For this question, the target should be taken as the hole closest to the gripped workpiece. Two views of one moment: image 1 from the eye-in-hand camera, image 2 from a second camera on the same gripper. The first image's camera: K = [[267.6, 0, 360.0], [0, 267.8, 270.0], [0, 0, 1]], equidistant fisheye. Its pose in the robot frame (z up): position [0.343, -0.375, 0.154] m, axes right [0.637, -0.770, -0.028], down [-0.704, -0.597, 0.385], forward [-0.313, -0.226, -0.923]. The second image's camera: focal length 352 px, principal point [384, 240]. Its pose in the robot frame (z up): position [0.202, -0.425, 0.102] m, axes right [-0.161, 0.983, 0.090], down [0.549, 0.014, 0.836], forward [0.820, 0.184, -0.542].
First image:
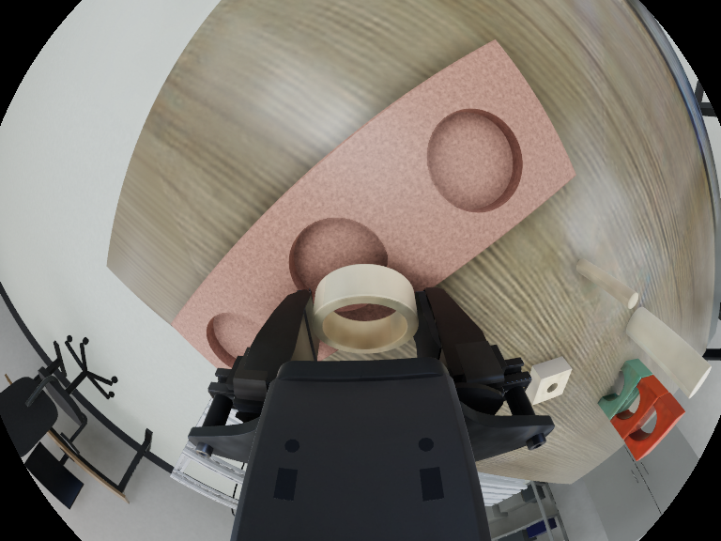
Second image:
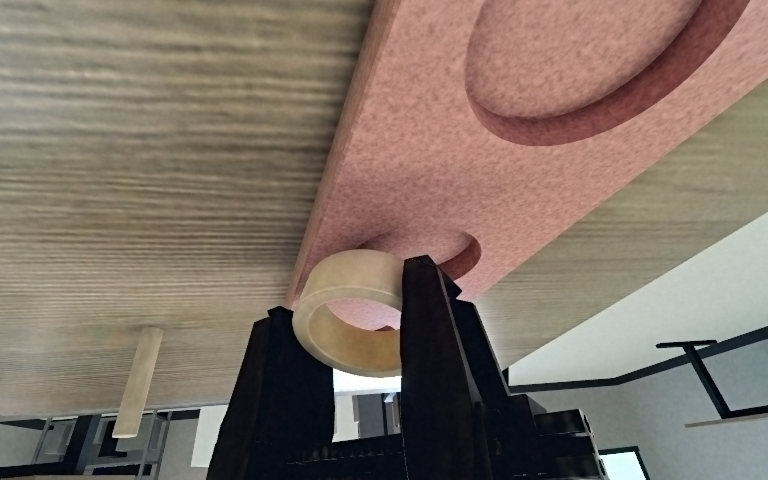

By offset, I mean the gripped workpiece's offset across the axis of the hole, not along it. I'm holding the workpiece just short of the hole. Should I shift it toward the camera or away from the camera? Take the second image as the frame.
I should shift it away from the camera.
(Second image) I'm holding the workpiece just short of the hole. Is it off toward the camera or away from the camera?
It's off toward the camera.
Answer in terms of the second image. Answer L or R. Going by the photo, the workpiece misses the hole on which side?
L
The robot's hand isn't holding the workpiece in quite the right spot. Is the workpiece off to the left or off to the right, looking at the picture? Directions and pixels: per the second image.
It's off to the left.
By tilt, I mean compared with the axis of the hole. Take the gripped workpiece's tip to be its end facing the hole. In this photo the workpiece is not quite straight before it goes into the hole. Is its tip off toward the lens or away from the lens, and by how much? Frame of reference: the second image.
Away from the lens, 20°
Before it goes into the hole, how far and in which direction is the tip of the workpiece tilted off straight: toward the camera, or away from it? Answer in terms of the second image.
20° away from the camera
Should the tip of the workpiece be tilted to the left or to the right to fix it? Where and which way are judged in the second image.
The tip should be tilted to the left.
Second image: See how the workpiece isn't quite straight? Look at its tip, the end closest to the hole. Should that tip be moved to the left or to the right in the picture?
Left
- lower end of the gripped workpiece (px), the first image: [364, 298]
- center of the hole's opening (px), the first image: [337, 267]
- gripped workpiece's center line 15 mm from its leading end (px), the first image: [365, 329]
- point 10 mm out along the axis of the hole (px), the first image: [335, 277]
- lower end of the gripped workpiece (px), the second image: [372, 298]
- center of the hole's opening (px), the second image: [413, 263]
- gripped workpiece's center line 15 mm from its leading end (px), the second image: [363, 338]
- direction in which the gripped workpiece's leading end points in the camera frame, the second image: [0.13, -0.62, 0.78]
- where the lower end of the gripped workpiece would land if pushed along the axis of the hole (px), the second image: [369, 265]
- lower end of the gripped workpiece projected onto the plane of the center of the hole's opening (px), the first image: [365, 286]
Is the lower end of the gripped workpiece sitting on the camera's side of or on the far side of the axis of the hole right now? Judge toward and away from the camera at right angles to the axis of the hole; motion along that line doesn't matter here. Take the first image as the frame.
far side
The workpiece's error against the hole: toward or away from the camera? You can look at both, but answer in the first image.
Away
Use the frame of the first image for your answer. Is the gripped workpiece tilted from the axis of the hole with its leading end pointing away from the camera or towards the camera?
towards
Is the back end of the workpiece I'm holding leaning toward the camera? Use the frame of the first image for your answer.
No.
